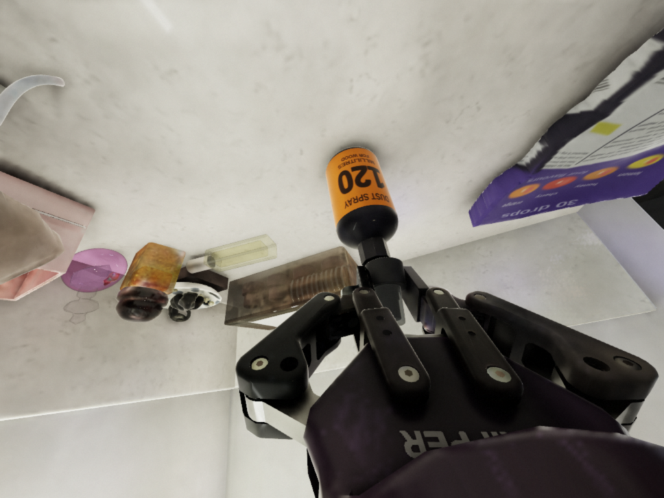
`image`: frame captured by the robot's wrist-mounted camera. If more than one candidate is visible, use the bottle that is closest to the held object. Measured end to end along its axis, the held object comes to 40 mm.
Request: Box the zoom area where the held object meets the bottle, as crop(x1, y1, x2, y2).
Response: crop(320, 240, 420, 340)
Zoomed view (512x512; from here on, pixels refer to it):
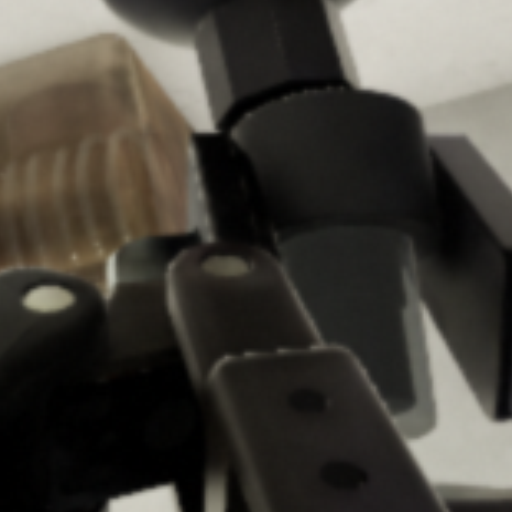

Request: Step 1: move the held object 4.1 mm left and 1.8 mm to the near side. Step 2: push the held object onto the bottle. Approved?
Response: No. Swing the held object's tail end 7 degrees right and 3 degrees to the far side, pivoting on its leading end. Then make that move, and guide it straight on.

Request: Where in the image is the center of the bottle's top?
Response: (288, 113)

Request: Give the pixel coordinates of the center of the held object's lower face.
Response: (324, 130)

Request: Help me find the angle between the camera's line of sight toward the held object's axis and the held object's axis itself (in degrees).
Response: 65 degrees

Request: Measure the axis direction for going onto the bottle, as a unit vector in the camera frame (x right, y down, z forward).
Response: [-0.15, -0.86, 0.48]

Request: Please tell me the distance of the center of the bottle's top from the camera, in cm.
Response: 16.7 cm

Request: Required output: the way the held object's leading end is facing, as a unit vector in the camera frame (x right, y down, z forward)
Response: [-0.02, -0.87, 0.50]

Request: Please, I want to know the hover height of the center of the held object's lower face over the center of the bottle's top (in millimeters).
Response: 3.0 mm

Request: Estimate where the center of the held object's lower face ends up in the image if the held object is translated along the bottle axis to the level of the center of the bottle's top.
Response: (318, 110)
